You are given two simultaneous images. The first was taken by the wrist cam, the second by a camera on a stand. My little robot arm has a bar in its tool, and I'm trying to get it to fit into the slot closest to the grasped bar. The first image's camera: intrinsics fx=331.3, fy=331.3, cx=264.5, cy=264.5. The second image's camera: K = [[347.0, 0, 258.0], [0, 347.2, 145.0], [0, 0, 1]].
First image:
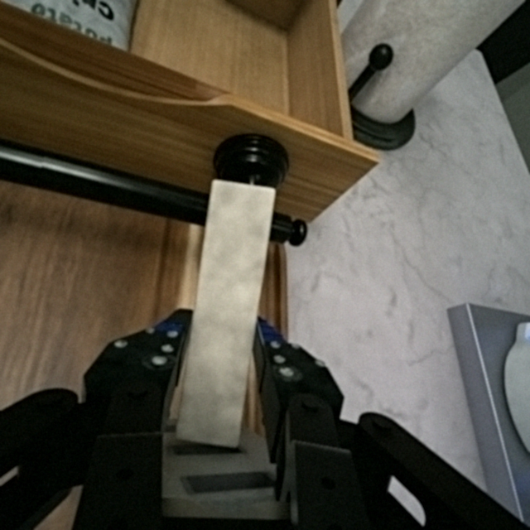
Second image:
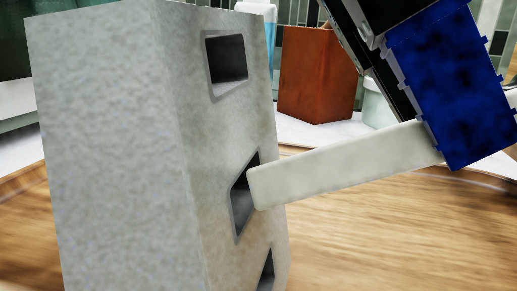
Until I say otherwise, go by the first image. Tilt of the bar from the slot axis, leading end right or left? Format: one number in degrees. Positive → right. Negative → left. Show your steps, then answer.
Leading end at [207, 438]
50 mm back along its center line: [222, 336]
If it were straight, that would be at [220, 333]
The difference has a component of 2.1 px right
At about 2.0 px/mm, that's 2.1 / 2.0 = 1.0 mm
Its back end leans asin(1.0 / 50) = 1° that way, so its leading end points left
So: -1
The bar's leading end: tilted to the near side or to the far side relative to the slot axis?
far side
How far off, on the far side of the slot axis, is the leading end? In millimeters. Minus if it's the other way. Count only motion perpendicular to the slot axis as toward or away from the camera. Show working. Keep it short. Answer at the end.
The first image: leading end at [207, 438], slot at [207, 449]
The second image: leading end at [264, 188], slot at [248, 188]
Let g be the gap along the axis, d the offset away from the first image's camera, and s the offset to the right in the first image
s ≈ -0.3 mm
In the first image it looks 4.7 mm out along the axis: 0.96 g + 0.27 d = 4.7
In the second image it looks -0.1 mm across the axis (down is positive): 0.99 d + 0.14 s = -0.1
Solving: g = 4.9 mm, d = -0.1 mm
So: -0.1
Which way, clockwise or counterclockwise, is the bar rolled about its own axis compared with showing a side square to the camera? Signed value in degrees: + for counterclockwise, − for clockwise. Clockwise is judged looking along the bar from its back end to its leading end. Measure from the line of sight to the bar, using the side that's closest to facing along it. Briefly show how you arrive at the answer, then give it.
Across its leading end, its midline runs from [177, 433] to [238, 442]
Square to the camera, that would run from [176, 435] to [238, 441]
So it's rolled about 5° clockwise
So: -5
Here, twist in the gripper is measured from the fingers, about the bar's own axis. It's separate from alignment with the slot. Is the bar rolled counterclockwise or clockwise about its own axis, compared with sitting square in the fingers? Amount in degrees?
clockwise, 8°
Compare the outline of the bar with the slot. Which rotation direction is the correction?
Counterclockwise
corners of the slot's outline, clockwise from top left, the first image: [170, 445], [234, 444], [243, 453], [175, 455]
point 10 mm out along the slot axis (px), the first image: [209, 426]
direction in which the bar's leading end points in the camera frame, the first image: [-0.15, 0.99, 0.00]
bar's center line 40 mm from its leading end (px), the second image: [400, 149]
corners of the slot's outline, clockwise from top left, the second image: [258, 149], [263, 187], [237, 239], [229, 190]
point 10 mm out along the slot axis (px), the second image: [281, 188]
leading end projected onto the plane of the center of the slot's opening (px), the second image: [249, 188]
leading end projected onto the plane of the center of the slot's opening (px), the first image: [206, 449]
